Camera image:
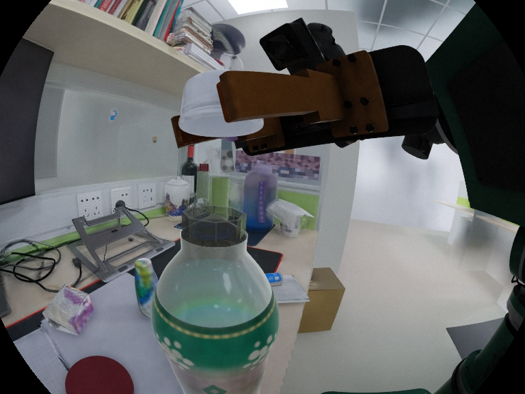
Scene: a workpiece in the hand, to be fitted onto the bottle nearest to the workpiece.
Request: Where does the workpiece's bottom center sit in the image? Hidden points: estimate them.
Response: [221, 127]

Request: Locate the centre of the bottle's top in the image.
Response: [214, 212]

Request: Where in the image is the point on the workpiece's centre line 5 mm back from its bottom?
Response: [221, 114]

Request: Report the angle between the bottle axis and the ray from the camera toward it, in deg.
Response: 75°

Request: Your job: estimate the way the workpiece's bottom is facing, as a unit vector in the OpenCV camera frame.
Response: [0.01, 1.00, 0.06]

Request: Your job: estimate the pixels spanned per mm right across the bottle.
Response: 2.6

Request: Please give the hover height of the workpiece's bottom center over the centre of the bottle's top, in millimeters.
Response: 32 mm

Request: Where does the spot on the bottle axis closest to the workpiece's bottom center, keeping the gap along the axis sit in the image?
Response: [220, 128]

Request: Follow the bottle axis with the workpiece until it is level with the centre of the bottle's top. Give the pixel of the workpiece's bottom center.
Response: [215, 213]

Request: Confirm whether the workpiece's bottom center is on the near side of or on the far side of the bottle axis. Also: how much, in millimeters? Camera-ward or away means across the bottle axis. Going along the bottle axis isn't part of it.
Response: near side, 2 mm

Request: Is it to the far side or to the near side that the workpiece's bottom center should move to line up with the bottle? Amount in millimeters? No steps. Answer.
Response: far side, 2 mm

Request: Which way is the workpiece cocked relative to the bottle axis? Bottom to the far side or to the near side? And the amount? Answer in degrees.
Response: near side, 8°

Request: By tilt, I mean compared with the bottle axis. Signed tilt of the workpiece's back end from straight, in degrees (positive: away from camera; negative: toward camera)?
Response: +8°

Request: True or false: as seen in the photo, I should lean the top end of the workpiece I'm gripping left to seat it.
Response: False

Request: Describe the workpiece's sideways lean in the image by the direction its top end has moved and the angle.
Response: Left, 4°
